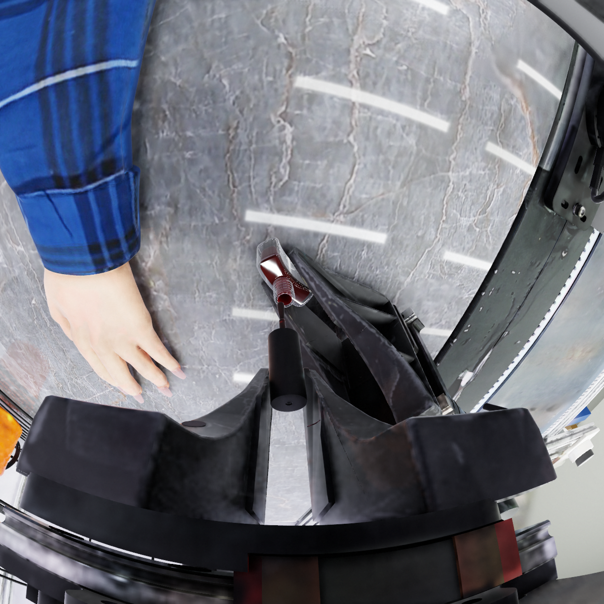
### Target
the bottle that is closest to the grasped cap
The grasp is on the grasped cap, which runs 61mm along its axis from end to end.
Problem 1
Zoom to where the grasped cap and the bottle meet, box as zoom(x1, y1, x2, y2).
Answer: zoom(230, 290, 330, 390)
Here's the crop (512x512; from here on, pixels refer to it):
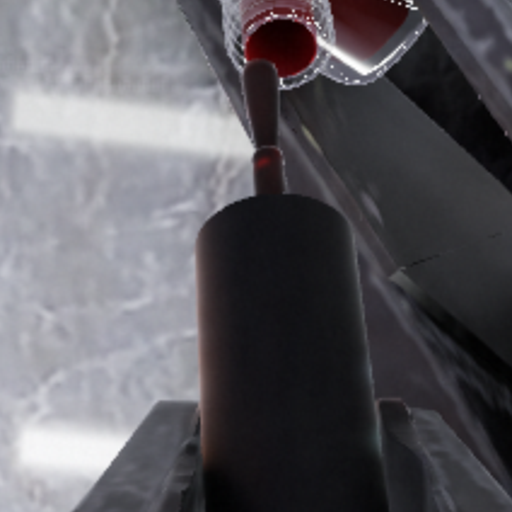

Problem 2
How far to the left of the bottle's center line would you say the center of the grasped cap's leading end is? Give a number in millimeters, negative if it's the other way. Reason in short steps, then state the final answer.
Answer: Leading end at (259, 68), bottle at (280, 48)
Gap along the axis ≈ 3.2 mm
Pushed straight in, it lands at (257, 50)
Its miss has a component of 23.1 px left
Scale that way ≈ 9.37 px/mm
Offset = 23.1 / 9.37 = 2.5 mm
=> 2.5

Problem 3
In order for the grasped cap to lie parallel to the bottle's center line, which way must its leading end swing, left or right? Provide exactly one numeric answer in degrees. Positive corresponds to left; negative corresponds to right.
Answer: 0

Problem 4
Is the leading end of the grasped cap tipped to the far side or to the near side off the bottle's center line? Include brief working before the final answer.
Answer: If it were straight, the grasped cap would be seen about 36° from end-on
It's seen about 42° from end-on
Its tail end leans 42 - 36 = 6° to the far side, so its leading end points to the near side
=> Near side

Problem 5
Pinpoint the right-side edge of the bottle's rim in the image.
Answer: (315, 46)

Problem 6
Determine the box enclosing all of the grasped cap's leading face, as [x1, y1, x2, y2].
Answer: [240, 54, 277, 82]

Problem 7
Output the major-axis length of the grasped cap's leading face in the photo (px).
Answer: 37 px

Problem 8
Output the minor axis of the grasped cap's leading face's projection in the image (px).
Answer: 27 px

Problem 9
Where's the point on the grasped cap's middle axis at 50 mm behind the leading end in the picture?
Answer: (291, 471)

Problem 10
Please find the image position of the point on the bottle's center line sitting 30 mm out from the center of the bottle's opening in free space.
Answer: (297, 239)

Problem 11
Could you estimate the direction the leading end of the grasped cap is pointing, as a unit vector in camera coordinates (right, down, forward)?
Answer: [-0.10, -0.66, 0.74]

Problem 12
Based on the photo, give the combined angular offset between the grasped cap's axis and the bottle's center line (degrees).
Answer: 6°
